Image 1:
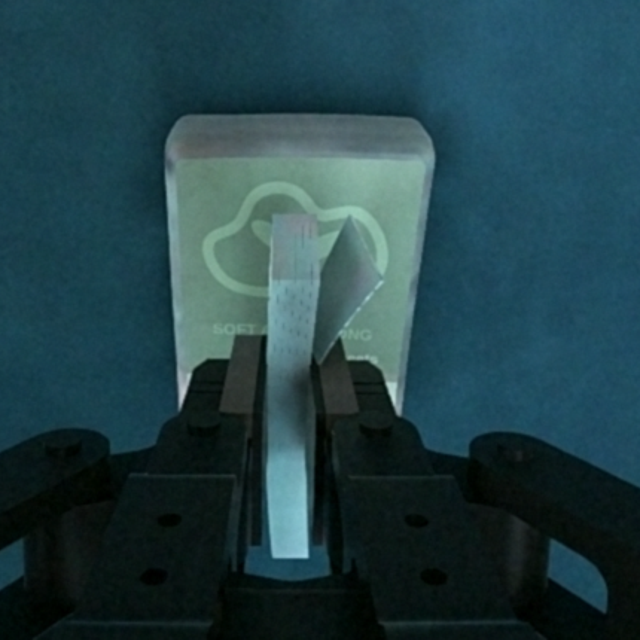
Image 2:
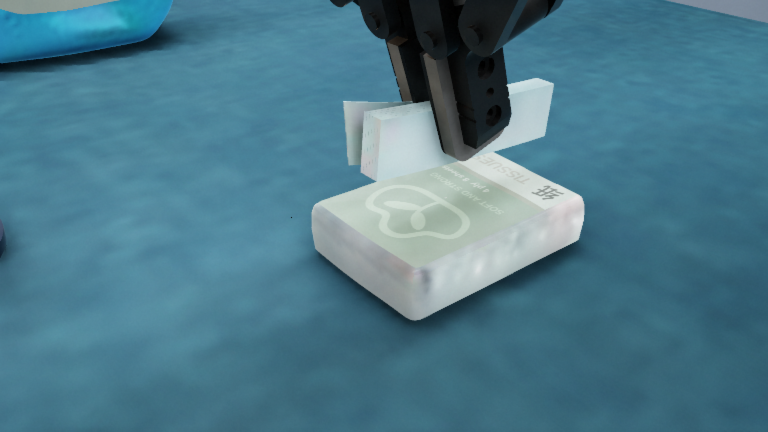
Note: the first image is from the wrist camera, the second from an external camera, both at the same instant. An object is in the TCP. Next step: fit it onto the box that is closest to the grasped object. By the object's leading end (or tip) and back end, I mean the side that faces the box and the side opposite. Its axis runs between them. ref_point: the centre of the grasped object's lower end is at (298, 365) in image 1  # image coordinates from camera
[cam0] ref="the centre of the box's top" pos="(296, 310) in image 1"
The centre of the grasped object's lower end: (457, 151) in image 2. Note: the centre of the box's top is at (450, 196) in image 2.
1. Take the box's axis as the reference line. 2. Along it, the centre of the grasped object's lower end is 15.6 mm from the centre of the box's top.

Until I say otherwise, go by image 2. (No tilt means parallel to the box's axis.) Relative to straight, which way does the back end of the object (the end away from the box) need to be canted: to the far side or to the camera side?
Camera side
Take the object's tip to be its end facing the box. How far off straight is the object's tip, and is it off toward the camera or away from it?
4°, toward the camera
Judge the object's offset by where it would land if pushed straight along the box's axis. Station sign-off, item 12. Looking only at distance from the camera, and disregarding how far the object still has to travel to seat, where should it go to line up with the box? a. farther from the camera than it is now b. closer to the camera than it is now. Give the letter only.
b
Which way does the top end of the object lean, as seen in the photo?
Right
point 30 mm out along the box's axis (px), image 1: (298, 405)
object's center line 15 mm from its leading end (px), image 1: (299, 422)
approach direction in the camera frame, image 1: [-0.02, -0.49, 0.87]
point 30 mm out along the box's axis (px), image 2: (454, 111)
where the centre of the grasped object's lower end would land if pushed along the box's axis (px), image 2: (455, 194)
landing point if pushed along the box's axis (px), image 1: (297, 318)
